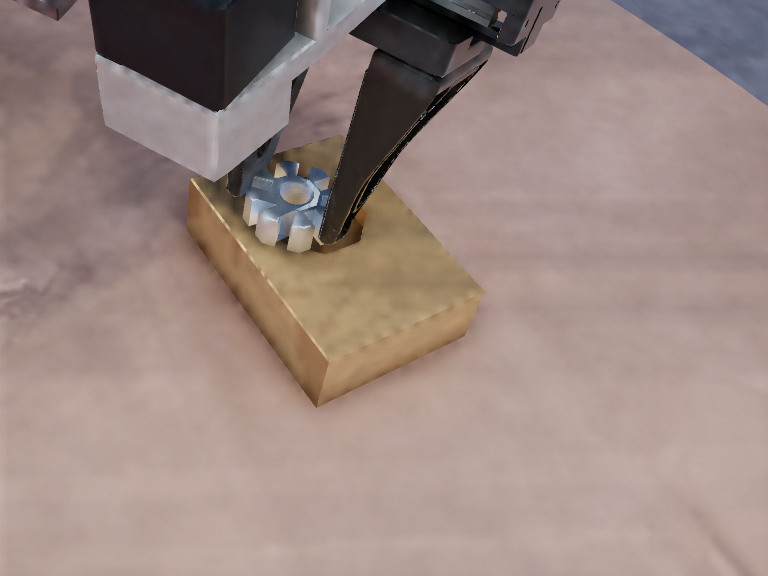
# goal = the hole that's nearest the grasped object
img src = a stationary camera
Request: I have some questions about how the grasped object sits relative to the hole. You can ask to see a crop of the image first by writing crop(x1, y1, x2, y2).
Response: crop(200, 120, 440, 360)
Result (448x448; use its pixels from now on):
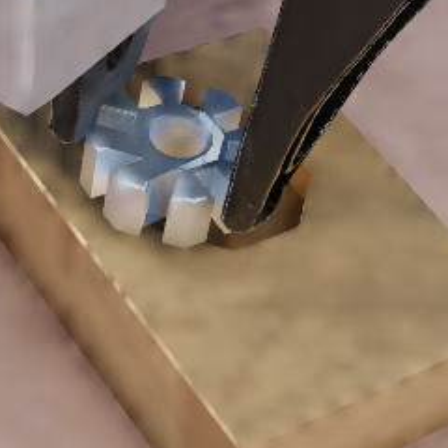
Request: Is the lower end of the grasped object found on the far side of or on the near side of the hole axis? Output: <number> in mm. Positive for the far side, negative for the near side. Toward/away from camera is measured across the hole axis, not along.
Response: -6.5
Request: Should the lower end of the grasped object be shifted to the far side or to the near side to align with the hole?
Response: Far side
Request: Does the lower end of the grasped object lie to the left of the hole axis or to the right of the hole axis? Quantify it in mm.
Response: Left, 8.0 mm
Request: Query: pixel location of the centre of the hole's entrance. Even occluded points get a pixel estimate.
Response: [214, 175]
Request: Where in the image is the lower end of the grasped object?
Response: [169, 183]
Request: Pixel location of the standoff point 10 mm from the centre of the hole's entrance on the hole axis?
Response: [223, 137]
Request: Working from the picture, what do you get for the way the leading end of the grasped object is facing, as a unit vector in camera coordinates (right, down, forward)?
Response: [-0.22, 0.64, 0.73]
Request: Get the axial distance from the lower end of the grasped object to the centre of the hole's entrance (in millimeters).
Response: 2.0 mm
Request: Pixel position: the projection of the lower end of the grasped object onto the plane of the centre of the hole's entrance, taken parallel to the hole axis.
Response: [167, 191]
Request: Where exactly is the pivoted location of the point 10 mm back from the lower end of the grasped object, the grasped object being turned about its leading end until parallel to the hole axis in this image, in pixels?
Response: [176, 144]
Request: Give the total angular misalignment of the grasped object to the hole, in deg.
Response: 0.4°
